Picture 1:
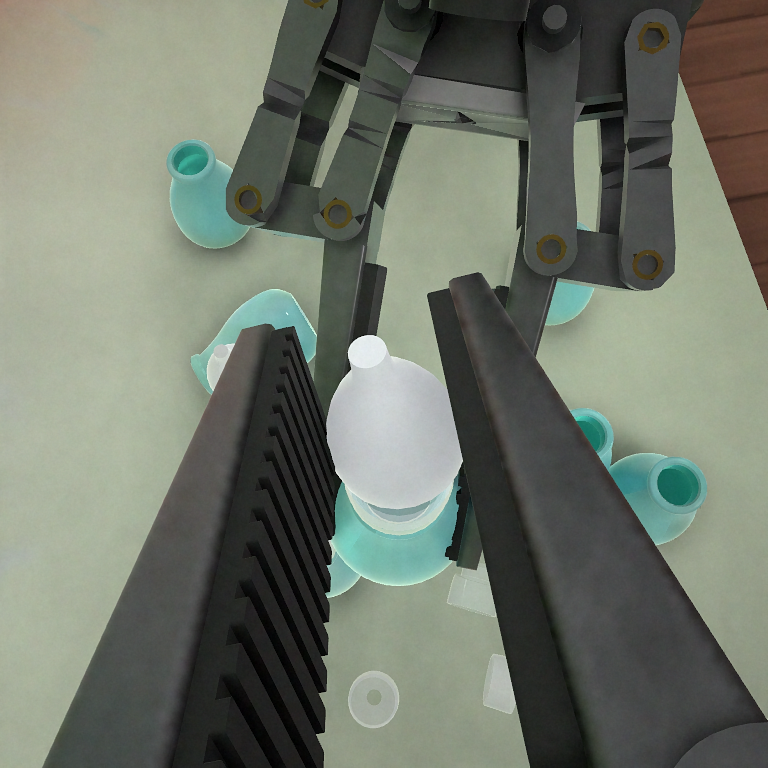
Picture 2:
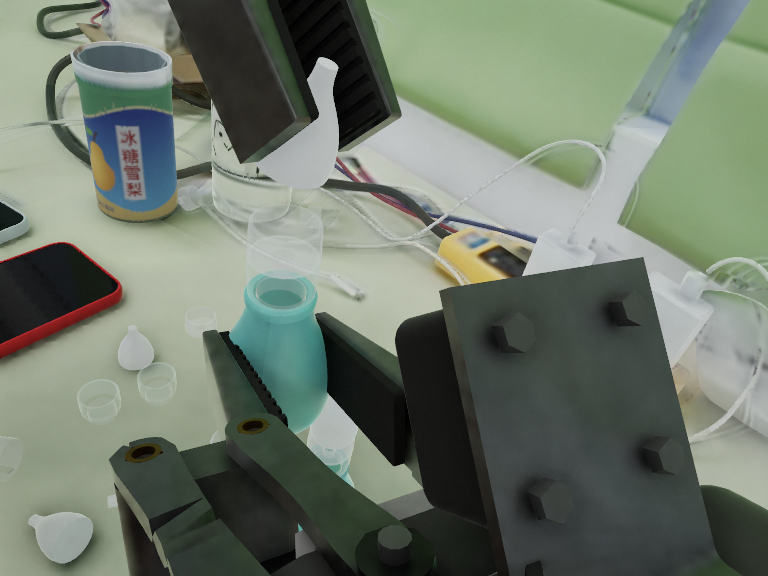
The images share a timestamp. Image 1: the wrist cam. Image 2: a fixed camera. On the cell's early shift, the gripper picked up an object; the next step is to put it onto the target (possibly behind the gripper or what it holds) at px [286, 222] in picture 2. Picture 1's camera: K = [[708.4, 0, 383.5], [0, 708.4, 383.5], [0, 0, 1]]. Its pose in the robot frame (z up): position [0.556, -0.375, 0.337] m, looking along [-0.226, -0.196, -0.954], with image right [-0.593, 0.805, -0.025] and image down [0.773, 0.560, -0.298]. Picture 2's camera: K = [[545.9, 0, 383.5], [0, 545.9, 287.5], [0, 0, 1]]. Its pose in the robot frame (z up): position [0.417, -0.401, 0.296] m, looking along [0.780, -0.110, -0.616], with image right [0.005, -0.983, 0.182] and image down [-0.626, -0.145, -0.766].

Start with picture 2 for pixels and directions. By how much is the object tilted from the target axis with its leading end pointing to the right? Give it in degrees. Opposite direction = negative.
-13

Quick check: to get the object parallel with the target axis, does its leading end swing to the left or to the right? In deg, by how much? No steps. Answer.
Right, 13°

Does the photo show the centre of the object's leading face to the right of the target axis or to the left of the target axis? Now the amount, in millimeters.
Left, 0.3 mm

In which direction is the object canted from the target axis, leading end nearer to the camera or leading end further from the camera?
Further

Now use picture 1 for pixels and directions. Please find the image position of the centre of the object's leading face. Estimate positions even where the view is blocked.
(399, 446)

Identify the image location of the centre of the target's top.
(399, 465)

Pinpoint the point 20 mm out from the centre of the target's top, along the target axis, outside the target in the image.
(398, 439)

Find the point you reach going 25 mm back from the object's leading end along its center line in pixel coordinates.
(369, 355)

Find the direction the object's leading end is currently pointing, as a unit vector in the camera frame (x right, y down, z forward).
[0.16, 0.50, 0.85]

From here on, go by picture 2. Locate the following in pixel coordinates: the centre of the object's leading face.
(290, 162)

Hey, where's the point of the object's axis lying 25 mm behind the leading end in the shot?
(326, 68)

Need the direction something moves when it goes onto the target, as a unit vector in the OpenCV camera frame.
[-0.18, 0.77, 0.62]

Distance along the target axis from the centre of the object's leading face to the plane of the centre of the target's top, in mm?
16.9 mm

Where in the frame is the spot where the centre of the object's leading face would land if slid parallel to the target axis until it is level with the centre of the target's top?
(285, 221)

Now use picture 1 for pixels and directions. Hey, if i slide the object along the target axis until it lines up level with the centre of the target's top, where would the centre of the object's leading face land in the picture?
(399, 468)
